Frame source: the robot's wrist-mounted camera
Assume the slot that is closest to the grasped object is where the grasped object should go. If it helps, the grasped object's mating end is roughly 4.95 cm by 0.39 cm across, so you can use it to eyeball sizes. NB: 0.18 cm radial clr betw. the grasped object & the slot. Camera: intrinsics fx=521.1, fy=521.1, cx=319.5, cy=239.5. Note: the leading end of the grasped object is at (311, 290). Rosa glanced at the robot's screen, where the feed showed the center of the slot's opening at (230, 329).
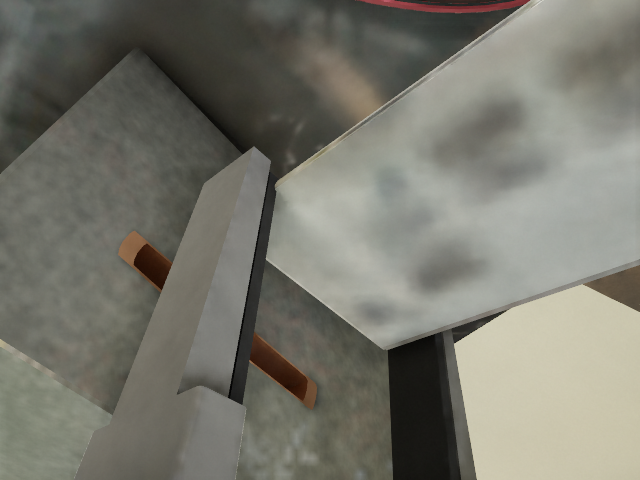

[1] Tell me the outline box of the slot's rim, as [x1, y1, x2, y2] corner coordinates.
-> [136, 246, 307, 399]

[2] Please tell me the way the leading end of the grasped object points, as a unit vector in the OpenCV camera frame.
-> [-0.72, 0.40, 0.57]

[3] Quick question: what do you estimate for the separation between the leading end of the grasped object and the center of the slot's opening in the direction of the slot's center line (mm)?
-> 21 mm

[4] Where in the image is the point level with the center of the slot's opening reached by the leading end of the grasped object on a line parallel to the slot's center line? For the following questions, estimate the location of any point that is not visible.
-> (242, 324)

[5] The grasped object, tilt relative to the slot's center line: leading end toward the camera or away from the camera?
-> away

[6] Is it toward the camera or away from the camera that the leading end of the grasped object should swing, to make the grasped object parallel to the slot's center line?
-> toward

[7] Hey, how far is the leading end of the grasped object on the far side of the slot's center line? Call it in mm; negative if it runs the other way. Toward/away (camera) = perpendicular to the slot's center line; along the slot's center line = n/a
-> 4

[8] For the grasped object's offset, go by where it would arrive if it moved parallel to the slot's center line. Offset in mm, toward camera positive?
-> -4 mm

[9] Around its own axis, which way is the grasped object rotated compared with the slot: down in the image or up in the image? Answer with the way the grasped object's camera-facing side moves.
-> down

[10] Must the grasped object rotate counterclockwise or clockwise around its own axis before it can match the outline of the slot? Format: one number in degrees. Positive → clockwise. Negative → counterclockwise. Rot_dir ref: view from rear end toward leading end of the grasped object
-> 3
